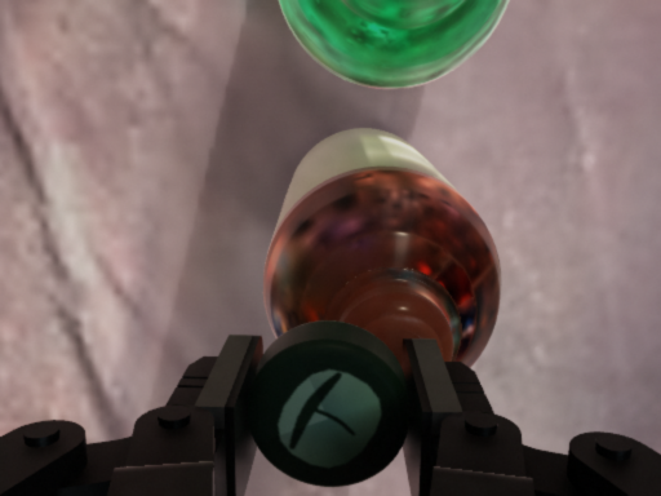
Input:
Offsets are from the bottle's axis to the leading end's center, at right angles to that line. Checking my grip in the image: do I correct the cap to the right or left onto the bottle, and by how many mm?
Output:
Right, 14 mm

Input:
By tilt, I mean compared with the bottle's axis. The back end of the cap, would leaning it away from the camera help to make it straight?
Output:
Yes

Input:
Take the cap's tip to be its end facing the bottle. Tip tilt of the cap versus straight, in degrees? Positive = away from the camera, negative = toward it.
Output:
+4°

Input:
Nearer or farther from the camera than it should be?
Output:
farther

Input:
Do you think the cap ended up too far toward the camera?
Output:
No
